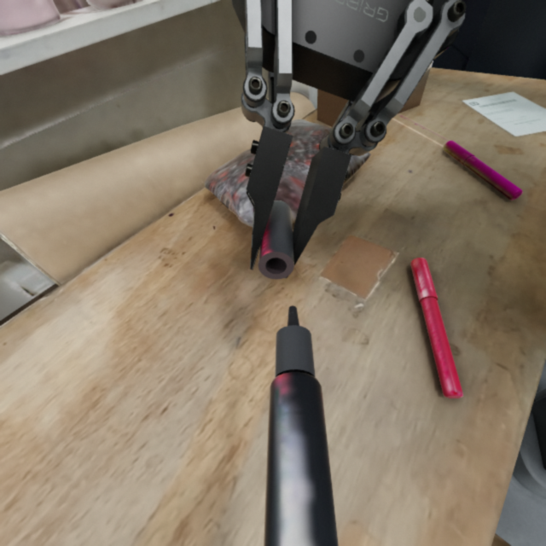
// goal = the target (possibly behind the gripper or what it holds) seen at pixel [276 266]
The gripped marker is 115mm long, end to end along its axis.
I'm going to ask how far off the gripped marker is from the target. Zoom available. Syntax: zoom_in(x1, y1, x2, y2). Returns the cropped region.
zoom_in(190, 230, 390, 430)
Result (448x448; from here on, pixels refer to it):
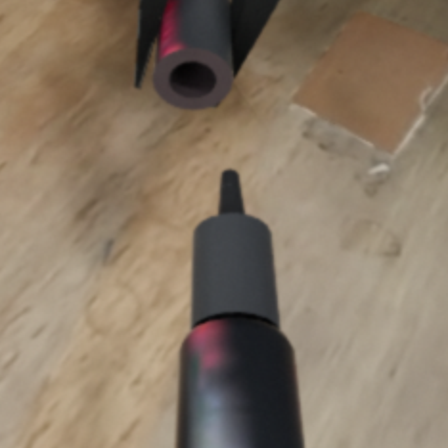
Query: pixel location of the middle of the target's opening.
(192, 80)
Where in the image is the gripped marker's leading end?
(229, 174)
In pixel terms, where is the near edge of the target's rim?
(192, 61)
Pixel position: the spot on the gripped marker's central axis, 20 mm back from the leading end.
(233, 283)
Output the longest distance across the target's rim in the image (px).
47
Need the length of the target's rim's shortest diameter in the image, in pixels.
36
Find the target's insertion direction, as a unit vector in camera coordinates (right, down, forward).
[0.03, -0.66, 0.75]
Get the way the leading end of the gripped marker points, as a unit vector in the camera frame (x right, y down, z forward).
[0.03, -0.66, 0.75]
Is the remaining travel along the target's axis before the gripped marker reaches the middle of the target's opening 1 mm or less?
No
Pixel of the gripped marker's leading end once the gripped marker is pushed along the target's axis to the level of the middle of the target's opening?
(227, 85)
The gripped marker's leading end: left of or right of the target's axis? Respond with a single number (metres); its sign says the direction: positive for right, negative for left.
0.0066
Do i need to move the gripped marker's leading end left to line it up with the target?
Yes
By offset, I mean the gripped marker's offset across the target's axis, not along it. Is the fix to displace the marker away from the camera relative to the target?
No
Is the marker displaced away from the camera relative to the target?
Yes
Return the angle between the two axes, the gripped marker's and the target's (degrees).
0
